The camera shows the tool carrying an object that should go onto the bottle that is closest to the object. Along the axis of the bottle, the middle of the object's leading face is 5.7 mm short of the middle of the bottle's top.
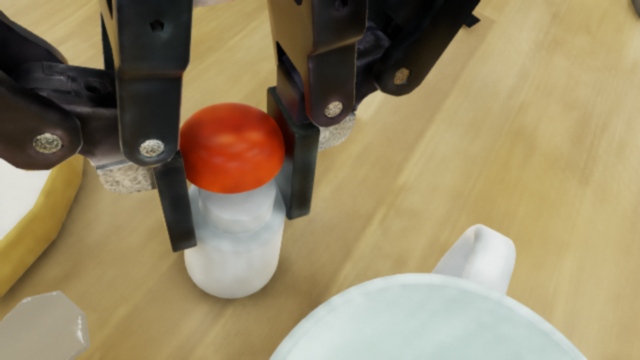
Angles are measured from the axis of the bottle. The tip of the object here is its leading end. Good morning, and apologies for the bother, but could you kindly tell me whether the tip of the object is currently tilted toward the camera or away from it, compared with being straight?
Toward
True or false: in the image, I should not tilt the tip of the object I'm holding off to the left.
False
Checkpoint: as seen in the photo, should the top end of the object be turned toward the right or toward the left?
right
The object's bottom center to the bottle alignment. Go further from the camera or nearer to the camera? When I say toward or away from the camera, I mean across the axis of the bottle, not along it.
nearer
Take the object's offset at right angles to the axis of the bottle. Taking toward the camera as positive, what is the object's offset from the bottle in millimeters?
-6 mm
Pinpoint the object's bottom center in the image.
x=231, y=155
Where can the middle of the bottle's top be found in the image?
x=238, y=184
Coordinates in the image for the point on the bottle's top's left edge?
x=197, y=182
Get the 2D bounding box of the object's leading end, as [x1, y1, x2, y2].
[176, 121, 284, 195]
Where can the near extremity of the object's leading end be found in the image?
x=227, y=195
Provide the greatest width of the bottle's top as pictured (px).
77 px
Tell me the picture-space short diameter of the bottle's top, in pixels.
65 px
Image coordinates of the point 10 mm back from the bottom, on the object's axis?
x=229, y=128
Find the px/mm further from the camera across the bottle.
3.0
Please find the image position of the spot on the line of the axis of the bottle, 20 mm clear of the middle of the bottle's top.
x=241, y=143
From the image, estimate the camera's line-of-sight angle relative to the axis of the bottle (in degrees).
31.3°
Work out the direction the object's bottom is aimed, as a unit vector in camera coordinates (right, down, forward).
[-0.09, 0.69, 0.72]
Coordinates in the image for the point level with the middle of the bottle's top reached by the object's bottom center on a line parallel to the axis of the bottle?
x=230, y=166
